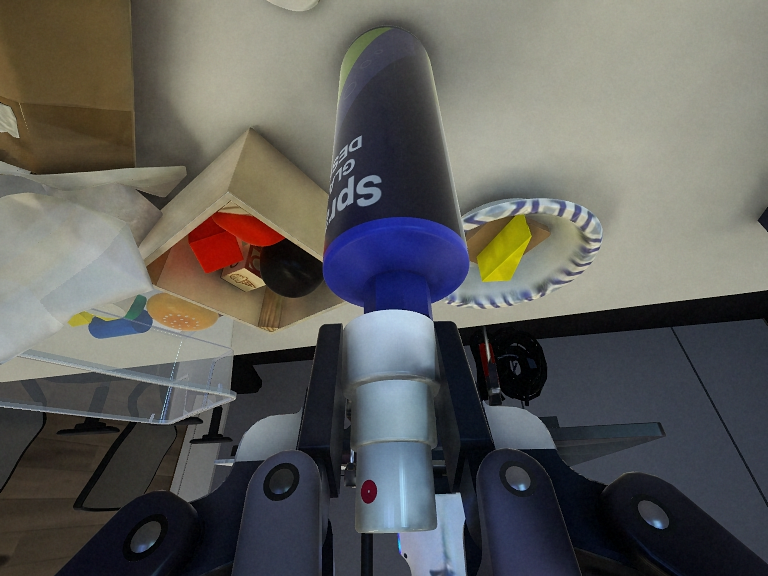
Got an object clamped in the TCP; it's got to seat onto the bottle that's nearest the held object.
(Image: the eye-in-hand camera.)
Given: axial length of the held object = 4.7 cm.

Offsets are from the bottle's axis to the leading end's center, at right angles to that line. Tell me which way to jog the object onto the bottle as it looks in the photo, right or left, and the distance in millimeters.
Right, 3.0 millimeters
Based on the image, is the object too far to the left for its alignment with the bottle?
Yes
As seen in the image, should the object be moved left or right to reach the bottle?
Right
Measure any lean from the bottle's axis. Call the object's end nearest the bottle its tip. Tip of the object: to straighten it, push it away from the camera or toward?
Toward
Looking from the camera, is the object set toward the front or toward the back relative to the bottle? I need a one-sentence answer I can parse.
It is set toward the front.
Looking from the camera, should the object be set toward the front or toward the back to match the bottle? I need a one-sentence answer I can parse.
It should be set toward the back.
